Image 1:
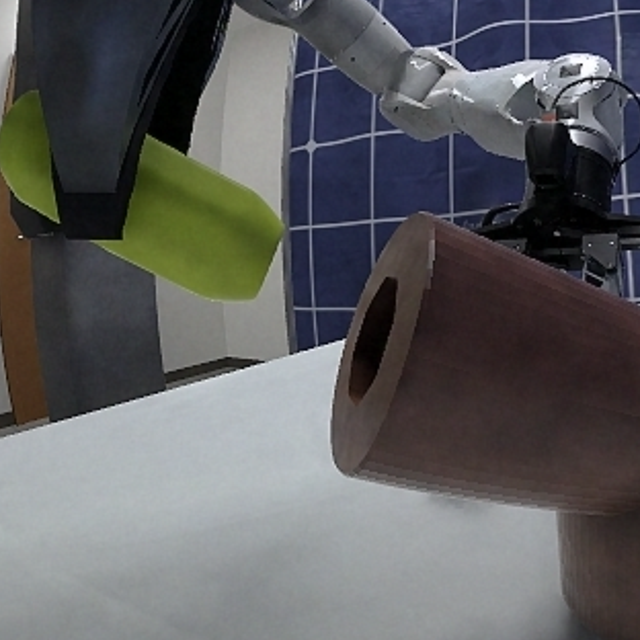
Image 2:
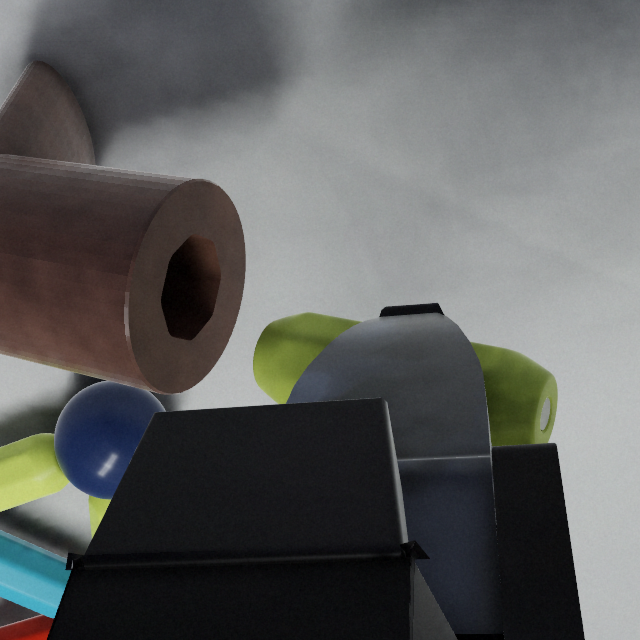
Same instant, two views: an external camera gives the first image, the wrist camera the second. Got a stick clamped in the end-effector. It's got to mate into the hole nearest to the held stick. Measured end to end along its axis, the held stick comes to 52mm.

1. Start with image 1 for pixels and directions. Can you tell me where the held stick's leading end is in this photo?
(269, 263)
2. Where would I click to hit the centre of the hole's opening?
(370, 339)
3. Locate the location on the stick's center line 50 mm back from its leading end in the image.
(25, 133)
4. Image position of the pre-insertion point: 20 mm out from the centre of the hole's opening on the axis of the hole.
(248, 294)
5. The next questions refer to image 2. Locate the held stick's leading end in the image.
(270, 354)
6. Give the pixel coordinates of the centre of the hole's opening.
(192, 287)
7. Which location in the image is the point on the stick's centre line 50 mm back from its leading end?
(533, 411)
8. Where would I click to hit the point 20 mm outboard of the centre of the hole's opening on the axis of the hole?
(283, 304)
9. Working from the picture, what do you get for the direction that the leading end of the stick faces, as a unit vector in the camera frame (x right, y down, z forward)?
[-0.84, -0.12, 0.53]
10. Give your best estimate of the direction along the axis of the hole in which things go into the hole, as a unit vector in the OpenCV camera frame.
[-0.87, -0.14, 0.47]
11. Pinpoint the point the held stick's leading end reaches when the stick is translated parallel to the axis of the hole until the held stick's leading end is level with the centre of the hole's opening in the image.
(187, 337)
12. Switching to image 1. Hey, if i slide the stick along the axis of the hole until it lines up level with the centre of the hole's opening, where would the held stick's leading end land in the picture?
(371, 302)
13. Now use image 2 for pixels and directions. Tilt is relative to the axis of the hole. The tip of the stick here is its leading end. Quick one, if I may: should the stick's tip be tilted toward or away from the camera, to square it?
Toward
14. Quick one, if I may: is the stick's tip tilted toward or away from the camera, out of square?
Away
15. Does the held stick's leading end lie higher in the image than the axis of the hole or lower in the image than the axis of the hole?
Lower
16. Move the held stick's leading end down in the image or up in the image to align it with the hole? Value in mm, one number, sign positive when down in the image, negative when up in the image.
-10
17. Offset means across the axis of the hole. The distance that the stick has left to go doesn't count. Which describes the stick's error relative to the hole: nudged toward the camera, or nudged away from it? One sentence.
It's nudged away from the camera.
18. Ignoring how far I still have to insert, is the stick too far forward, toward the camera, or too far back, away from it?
It's too far back.
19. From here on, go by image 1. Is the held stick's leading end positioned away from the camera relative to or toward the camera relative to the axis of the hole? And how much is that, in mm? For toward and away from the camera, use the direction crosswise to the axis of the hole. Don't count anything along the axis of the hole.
Away, 8 mm
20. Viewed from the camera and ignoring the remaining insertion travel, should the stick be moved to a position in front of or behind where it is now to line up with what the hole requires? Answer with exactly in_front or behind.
in_front
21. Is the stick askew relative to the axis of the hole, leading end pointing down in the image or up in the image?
Down
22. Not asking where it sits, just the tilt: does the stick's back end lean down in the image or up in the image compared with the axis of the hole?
Up
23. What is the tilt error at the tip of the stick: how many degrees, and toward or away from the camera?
3° away from the camera
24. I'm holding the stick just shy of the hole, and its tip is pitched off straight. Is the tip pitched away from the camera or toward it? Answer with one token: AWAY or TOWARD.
AWAY
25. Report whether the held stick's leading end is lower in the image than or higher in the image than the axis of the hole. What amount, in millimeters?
Higher, 6 mm
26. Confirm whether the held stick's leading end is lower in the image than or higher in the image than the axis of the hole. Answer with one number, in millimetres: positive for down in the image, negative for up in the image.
-6
